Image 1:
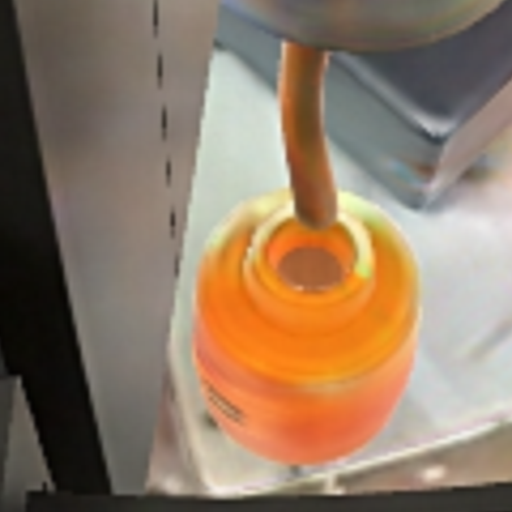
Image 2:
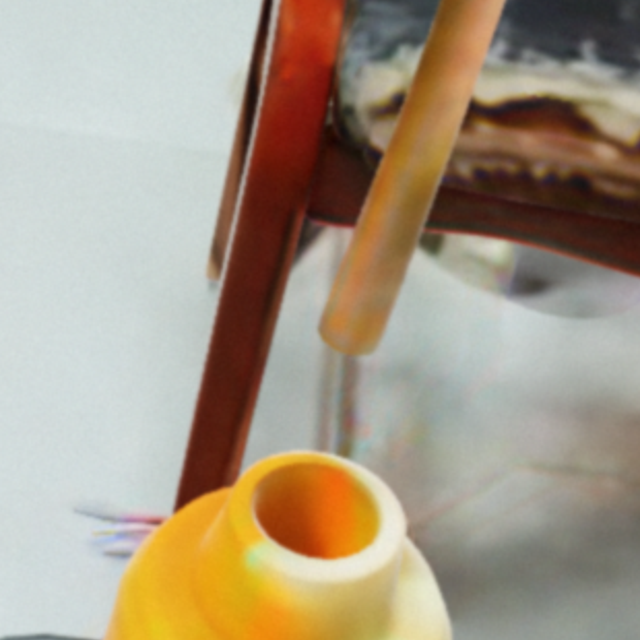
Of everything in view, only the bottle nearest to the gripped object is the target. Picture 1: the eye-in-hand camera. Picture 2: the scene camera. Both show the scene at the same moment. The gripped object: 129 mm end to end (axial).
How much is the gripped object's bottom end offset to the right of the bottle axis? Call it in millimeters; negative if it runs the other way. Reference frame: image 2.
-2.2

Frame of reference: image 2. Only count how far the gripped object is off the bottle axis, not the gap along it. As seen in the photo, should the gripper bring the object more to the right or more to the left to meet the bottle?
It should bring it more to the right.

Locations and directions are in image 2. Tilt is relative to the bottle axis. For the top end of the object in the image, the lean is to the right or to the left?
right

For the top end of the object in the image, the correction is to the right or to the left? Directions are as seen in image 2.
left

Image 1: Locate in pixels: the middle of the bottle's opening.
[312, 250]

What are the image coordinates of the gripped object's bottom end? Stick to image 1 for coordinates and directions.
[316, 212]

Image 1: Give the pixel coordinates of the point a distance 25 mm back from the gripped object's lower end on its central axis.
[322, 147]

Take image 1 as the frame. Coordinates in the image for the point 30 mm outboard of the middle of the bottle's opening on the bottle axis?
[317, 190]

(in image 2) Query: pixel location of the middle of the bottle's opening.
[317, 511]

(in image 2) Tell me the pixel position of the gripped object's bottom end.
[347, 340]

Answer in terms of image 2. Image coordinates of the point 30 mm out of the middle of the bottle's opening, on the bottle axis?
[376, 317]

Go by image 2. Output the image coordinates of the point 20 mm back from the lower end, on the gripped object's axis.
[396, 192]

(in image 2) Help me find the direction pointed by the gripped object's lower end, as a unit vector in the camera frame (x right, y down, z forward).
[-0.12, 0.67, 0.74]

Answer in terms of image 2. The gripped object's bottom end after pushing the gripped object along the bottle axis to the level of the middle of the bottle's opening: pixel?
[299, 503]

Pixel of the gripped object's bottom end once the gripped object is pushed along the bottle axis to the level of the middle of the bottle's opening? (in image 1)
[312, 262]
